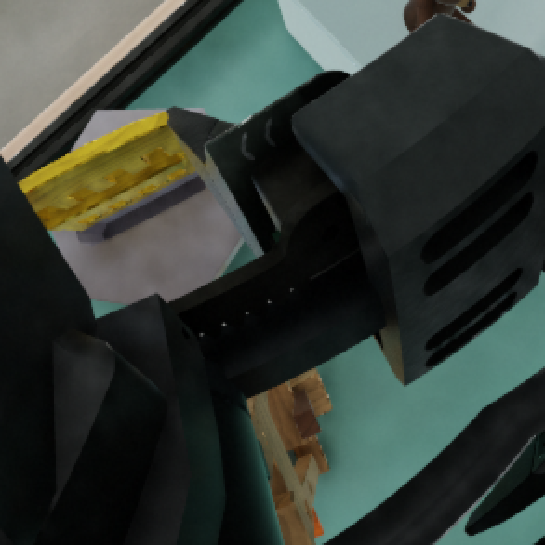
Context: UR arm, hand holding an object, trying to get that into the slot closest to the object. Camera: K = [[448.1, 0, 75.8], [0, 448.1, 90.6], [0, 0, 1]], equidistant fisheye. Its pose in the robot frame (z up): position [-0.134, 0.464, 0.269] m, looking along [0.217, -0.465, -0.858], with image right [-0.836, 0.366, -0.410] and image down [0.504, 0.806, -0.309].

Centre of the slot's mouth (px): [140, 206]
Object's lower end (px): [139, 196]
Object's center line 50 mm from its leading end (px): [105, 184]
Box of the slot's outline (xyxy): [77, 162, 209, 246]
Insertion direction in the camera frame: [0.41, 0.31, 0.86]
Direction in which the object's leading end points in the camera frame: [0.39, 0.31, 0.87]
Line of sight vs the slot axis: 16.7 degrees
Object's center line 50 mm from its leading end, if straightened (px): [102, 184]
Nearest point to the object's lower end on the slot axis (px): [139, 205]
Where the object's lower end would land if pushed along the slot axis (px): [141, 196]
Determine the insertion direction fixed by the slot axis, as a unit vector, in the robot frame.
[0.00, 0.00, -1.00]
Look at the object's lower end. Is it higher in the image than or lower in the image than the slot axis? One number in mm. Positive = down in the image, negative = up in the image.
-4.4
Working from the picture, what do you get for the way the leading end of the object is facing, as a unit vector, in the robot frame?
[0.02, -0.01, -1.00]
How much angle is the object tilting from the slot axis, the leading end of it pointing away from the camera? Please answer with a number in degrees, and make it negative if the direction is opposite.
+1.4
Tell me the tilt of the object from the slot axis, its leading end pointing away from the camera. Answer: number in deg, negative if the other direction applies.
+1.4
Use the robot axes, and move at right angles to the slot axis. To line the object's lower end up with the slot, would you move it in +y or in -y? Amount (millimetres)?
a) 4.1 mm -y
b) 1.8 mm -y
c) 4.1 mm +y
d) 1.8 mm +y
c
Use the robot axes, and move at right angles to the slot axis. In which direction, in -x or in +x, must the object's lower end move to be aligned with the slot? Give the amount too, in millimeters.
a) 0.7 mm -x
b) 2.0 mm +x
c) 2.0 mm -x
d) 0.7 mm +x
b
